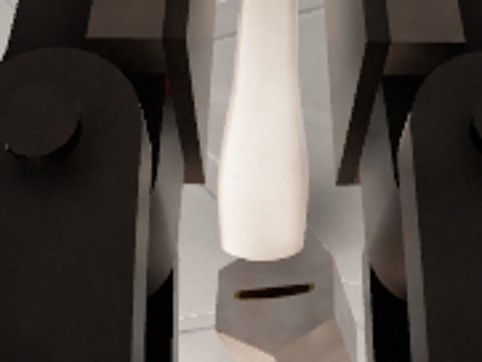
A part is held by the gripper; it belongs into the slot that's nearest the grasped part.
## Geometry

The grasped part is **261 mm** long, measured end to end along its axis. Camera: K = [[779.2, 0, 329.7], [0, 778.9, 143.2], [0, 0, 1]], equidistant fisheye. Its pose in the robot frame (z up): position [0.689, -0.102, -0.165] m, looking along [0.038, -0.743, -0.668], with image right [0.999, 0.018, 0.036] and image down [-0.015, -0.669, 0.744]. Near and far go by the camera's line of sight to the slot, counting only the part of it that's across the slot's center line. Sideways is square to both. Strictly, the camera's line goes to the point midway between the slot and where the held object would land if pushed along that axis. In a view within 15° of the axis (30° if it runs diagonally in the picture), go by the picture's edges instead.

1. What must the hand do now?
Tilt the part's back end 9° to the left and 14° further from the camera, pivoting on its leading end. Move the part 1 mm to the left and 5 mm further from the camera. Then guide it straight in.
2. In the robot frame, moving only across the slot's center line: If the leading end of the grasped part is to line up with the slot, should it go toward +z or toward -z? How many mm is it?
-z, 4 mm
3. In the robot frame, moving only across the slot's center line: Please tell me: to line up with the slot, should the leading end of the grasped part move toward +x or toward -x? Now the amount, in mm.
-x, 3 mm
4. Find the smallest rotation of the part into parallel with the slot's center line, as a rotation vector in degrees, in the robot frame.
[-9, -2, 14]
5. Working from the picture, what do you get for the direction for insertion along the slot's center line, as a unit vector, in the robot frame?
[0.20, -0.98, 0.00]
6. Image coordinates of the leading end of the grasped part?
(262, 258)
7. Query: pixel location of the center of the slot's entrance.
(274, 292)
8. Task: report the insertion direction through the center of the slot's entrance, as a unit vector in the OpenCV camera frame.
[0.18, 0.65, 0.74]
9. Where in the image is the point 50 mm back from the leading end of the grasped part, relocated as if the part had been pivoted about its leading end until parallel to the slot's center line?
(187, 90)
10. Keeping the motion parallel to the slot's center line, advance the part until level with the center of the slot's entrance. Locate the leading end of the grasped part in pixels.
(284, 306)
